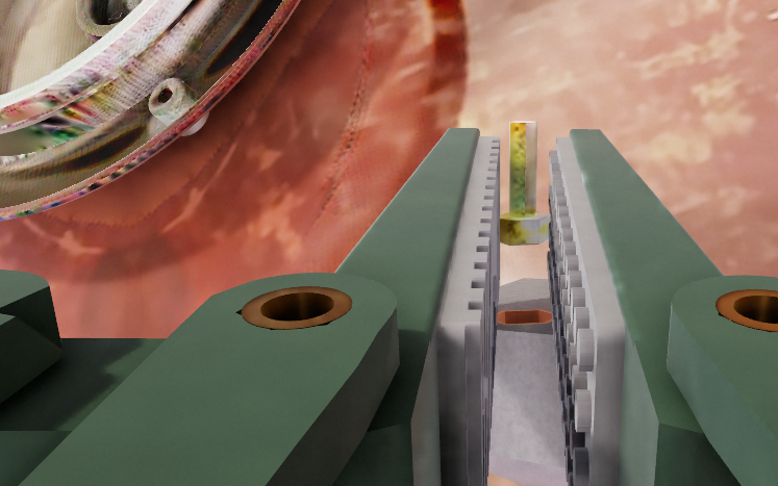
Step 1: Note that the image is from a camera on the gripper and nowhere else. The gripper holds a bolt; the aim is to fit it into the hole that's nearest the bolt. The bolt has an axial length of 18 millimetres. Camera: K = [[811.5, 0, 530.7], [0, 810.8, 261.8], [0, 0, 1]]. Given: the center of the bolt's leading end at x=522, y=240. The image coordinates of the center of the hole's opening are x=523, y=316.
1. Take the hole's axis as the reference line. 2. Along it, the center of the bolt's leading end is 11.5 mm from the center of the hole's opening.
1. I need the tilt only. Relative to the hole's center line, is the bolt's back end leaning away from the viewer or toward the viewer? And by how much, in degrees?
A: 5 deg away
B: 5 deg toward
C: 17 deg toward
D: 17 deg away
B
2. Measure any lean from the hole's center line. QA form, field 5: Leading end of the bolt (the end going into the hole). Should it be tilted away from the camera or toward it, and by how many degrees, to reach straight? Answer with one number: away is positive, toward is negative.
-5°
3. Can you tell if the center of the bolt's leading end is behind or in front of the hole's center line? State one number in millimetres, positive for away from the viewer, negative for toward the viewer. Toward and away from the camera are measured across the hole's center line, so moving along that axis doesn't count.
0.6
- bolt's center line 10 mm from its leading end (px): x=520, y=174
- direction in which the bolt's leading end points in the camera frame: [0.03, 0.97, 0.24]
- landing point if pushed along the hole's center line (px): x=525, y=315
